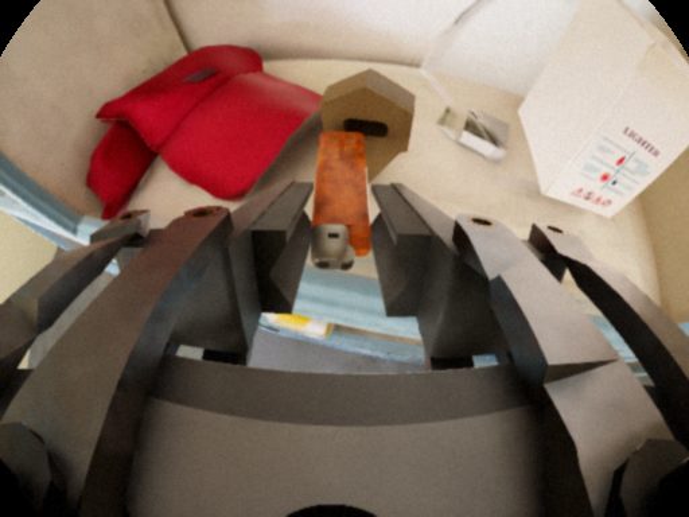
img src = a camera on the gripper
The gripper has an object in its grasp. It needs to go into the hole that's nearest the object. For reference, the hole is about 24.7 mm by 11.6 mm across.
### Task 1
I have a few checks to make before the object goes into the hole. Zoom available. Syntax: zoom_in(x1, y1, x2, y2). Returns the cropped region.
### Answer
zoom_in(280, 110, 480, 310)
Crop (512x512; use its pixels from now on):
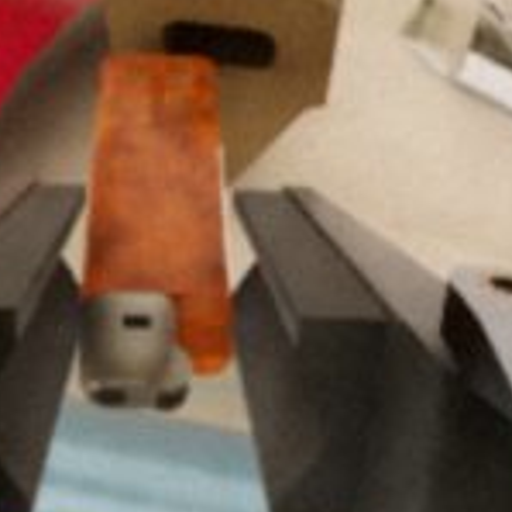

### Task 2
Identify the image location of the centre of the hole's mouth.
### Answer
(218, 45)

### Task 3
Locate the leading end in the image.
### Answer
(158, 72)

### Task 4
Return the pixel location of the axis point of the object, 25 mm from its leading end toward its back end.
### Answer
(157, 150)

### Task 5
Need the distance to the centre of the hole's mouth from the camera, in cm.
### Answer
15.6 cm

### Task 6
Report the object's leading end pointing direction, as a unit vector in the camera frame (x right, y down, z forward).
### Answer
[0.00, -0.88, 0.48]

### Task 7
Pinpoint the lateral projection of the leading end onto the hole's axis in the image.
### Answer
(212, 69)

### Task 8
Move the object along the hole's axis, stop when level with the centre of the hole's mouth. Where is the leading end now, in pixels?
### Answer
(166, 48)

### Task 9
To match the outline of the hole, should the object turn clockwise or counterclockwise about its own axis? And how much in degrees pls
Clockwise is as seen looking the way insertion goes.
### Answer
Counterclockwise, 5°

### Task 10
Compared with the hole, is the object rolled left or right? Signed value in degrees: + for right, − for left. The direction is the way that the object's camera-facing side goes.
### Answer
5

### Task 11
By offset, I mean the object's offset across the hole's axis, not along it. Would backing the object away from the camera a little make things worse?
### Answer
Yes

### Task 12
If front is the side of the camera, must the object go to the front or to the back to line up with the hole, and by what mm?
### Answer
To the front, 5.4 mm.

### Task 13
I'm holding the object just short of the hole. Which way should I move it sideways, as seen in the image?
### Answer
Right.

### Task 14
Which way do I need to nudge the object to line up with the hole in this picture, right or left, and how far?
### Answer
Right, 10.7 mm

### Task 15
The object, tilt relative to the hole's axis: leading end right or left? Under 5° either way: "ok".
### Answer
Left

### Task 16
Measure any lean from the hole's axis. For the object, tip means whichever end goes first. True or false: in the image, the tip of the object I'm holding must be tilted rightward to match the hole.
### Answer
True

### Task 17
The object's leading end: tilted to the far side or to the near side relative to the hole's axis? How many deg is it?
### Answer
Far side, 11°

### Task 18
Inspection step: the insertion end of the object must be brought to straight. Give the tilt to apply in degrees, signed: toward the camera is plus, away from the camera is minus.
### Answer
11°

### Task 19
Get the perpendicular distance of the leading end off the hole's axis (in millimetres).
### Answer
12.0 mm
